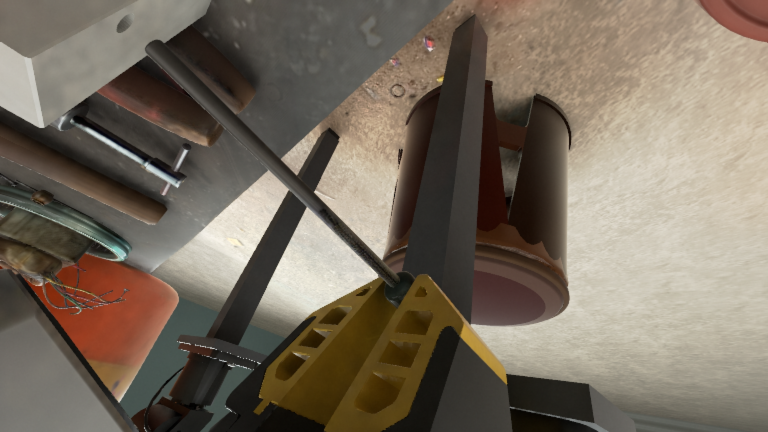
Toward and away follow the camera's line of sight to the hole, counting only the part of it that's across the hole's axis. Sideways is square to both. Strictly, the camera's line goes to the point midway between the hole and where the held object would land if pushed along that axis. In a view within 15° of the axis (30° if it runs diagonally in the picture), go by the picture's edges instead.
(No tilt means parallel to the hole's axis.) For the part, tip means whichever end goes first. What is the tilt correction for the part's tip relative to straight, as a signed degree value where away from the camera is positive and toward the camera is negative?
-6.1°
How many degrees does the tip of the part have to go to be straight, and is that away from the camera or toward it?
6.1°, toward the camera
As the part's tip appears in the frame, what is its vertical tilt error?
Tip tilted up
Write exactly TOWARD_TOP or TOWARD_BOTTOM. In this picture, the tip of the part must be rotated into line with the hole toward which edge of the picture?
TOWARD_BOTTOM
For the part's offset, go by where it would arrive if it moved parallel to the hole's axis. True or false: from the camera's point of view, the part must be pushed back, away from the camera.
True
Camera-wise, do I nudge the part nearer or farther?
farther
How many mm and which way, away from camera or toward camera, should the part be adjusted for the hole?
4.0 mm away from the camera.
